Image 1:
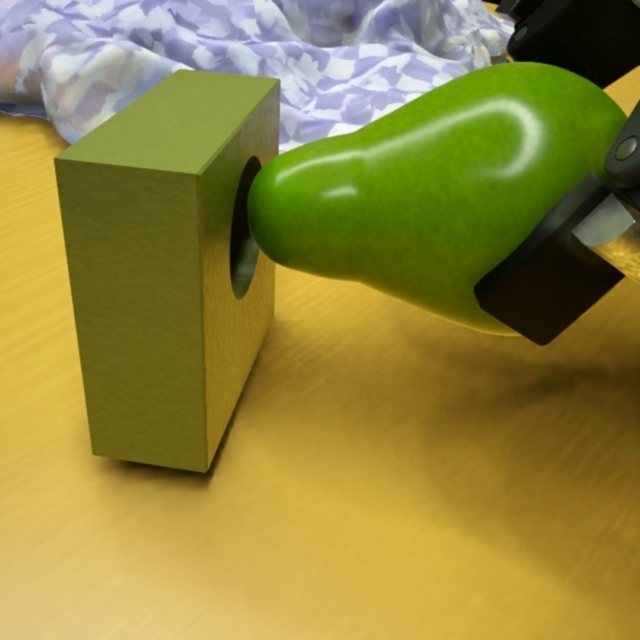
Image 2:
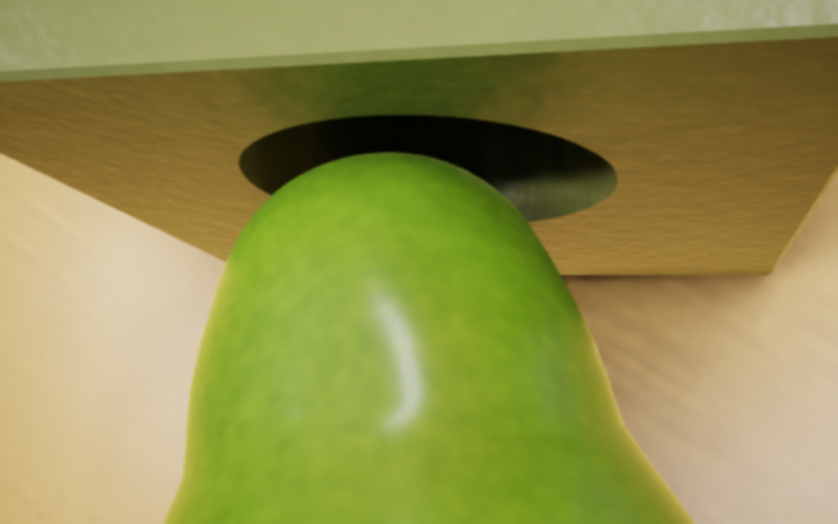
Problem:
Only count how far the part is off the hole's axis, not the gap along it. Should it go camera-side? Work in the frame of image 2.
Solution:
No.
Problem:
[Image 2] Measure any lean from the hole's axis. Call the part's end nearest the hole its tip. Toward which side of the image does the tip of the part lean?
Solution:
Left
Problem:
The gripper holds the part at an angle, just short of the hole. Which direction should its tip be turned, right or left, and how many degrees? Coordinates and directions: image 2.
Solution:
Right, 10 degrees
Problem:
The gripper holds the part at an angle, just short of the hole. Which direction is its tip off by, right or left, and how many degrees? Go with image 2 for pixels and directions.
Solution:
Left, 10 degrees
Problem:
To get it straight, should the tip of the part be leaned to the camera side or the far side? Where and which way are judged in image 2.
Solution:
Lean it 7° to the camera side.
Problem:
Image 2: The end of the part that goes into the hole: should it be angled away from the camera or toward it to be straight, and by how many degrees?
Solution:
Toward the camera, 7°
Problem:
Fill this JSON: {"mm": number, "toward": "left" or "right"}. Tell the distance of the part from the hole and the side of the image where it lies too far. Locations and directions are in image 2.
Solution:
{"mm": 6, "toward": "left"}
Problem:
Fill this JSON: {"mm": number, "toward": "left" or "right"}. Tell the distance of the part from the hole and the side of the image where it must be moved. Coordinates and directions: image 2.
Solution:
{"mm": 6, "toward": "right"}
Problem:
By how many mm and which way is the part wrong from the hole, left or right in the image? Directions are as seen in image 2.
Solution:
6 mm left
